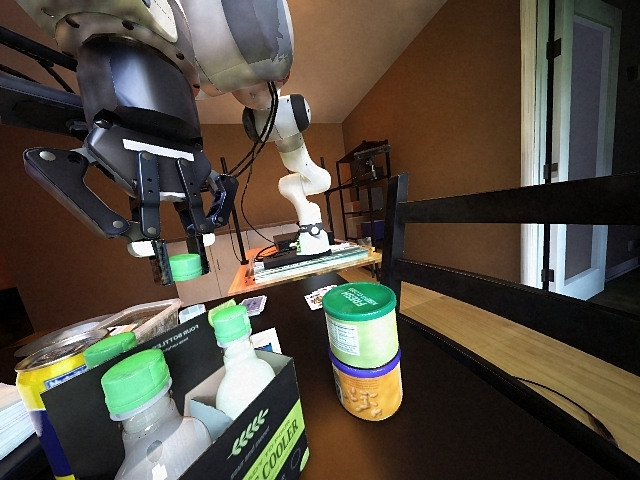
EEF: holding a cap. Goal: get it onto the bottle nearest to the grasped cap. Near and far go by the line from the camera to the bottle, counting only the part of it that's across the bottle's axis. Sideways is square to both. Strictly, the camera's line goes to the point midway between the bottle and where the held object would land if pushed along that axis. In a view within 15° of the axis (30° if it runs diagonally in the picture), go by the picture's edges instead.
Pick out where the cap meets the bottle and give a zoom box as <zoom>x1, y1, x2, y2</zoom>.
<zoom>160, 240, 260, 340</zoom>
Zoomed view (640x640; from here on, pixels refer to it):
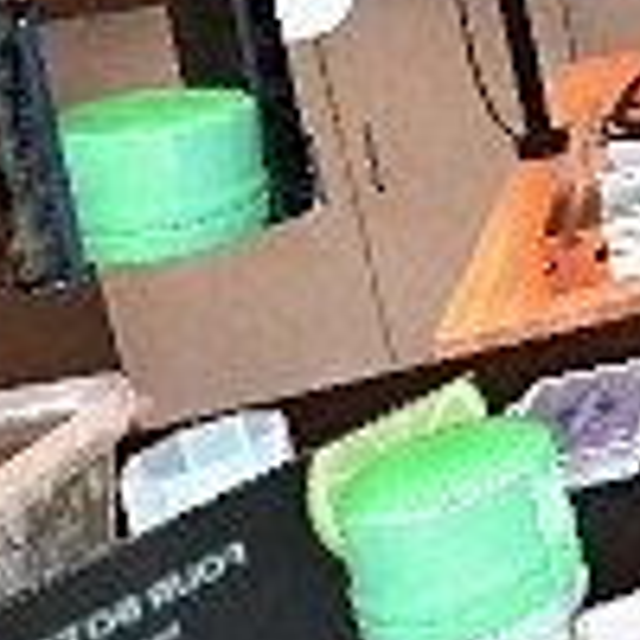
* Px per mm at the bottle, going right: 8.7
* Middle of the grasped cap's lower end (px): (162, 228)
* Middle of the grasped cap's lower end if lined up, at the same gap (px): (148, 230)
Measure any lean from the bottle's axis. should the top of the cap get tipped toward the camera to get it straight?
no
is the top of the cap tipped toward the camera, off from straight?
yes
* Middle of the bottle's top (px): (203, 445)
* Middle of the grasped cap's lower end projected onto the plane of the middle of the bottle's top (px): (218, 443)
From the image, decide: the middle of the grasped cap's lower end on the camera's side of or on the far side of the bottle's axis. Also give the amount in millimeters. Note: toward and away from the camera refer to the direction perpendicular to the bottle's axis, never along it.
Can't tell exactly from this view: somewhere between 6 mm to the camera's side and 7 mm to the far side. A closer look or another angle would help.
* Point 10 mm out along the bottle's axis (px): (187, 380)
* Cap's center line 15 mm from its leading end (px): (151, 125)
